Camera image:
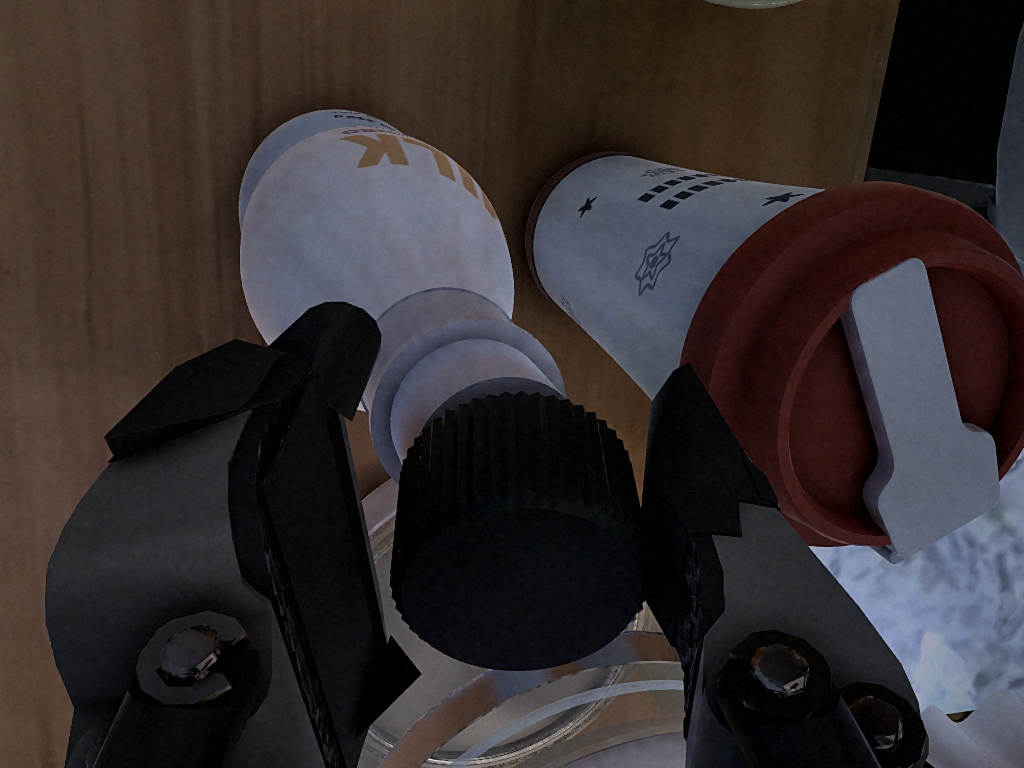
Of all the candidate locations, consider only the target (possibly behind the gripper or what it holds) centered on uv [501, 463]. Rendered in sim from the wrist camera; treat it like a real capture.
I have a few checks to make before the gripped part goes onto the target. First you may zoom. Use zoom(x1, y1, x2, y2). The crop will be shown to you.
zoom(300, 350, 640, 690)
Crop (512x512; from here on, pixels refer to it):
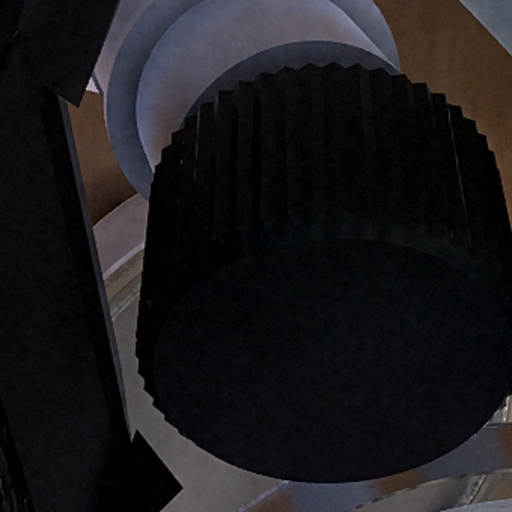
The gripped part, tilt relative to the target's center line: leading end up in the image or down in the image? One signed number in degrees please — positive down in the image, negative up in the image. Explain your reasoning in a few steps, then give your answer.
Leading end at [326, 202]
10 mm back along its center line: [330, 282]
If it were straight, that would be at [359, 254]
The difference has a component of 28.0 px down in the image
At about 10.53 px/mm, that's 28.0 / 10.53 = 2.7 mm
Its rear end leans asin(2.7 / 10) = 16° that way, so its leading end points up in the image
=> -16
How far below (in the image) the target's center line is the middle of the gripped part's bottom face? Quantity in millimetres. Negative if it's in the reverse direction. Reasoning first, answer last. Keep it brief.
Leading end at [326, 202], target at [303, 170]
Gap along the axis ≈ 7.0 mm
Pushed straight on, it lands at [305, 169]
Its miss has a component of 0.5 px up in the image
Scale that way ≈ 9.61 px/mm
Offset = 0.5 / 9.61 = 0.1 mm
=> -0.1
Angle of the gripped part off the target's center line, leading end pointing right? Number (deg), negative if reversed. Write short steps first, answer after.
Leading end at [326, 202]
10 mm back along its center line: [330, 282]
If it were straight, that would be at [359, 254]
The difference has a component of 27.4 px left
At about 11.56 px/mm, that's 27.4 / 11.56 = 2.4 mm
Its rear end leans asin(2.4 / 10) = 14° that way, so its leading end points right
=> 14
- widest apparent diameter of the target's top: 277 px
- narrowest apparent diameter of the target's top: 240 px
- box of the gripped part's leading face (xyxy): [151, 62, 500, 322]
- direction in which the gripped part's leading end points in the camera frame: [-0.03, -0.59, 0.81]
